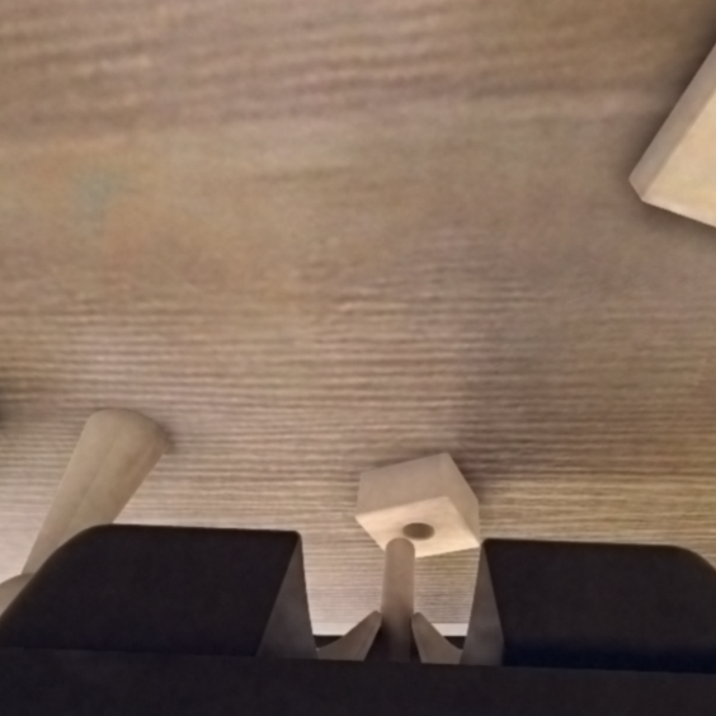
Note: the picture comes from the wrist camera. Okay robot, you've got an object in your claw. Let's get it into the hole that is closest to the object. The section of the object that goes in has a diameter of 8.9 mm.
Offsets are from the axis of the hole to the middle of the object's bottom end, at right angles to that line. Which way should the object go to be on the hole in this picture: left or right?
right

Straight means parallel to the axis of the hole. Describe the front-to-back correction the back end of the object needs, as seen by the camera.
Leaning away from the camera

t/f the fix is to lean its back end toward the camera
false
